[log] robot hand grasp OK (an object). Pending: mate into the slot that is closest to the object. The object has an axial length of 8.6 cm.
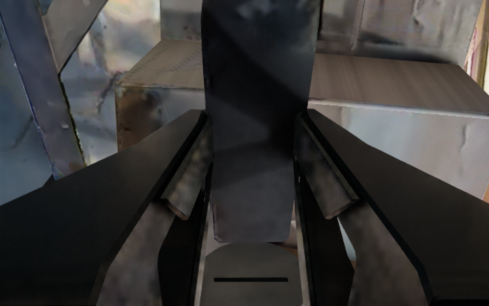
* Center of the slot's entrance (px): [250, 279]
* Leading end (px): [251, 241]
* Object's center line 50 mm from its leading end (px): [256, 106]
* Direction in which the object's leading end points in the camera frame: [-0.06, 0.79, 0.62]
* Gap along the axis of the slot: 19 mm
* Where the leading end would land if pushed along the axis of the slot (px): [250, 288]
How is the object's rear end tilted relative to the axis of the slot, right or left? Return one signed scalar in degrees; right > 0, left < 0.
0
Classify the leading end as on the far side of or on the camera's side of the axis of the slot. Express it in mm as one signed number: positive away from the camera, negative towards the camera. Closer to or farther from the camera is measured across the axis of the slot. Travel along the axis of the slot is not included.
-4
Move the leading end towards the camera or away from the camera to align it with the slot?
Away
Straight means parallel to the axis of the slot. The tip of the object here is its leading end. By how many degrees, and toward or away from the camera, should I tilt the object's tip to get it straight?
10 degrees, toward the camera.
